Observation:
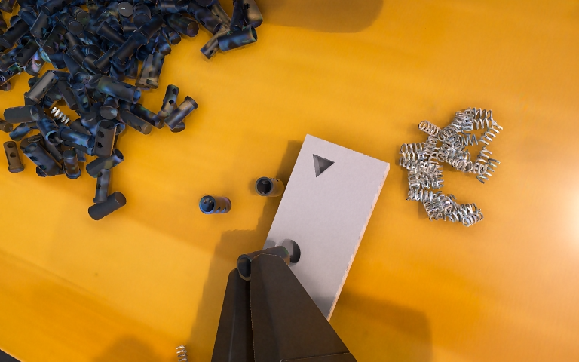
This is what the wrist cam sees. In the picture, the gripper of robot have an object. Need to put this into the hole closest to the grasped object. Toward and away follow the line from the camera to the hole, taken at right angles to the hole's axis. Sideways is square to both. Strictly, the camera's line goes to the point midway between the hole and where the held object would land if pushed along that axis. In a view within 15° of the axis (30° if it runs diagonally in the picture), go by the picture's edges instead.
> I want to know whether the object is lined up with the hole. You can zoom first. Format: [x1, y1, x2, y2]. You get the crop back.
[220, 210, 330, 320]
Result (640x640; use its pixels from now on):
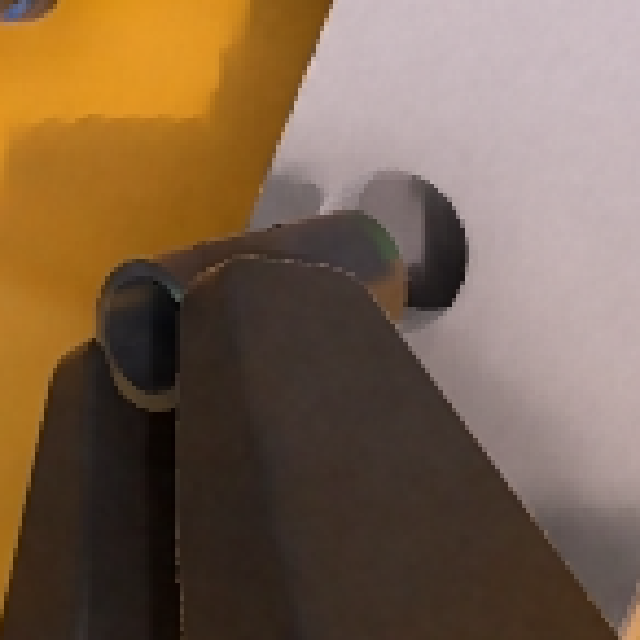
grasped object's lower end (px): (357, 276)
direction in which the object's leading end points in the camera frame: [0.63, -0.03, 0.77]
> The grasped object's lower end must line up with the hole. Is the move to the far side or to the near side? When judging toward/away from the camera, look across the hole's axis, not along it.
far side
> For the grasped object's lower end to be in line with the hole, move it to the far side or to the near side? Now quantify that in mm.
far side, 2.3 mm
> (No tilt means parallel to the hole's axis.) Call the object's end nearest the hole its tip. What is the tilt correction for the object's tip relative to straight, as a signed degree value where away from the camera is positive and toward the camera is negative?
+24°
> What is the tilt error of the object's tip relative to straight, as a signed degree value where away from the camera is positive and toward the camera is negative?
-24°
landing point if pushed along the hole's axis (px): (420, 243)
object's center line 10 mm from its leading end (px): (246, 307)
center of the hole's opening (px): (388, 251)
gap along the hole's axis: 15.7 mm
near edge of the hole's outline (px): (459, 215)
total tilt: 25 degrees
